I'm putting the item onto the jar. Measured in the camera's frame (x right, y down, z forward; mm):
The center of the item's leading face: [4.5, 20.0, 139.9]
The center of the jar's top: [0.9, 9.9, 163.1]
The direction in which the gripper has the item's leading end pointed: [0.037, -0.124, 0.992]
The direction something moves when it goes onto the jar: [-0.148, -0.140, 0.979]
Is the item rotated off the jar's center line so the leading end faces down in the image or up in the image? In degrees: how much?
down, 1°

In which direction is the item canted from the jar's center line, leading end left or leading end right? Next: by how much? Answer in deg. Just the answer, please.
right, 11°

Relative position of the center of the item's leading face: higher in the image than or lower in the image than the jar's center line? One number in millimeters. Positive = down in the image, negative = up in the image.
6.8
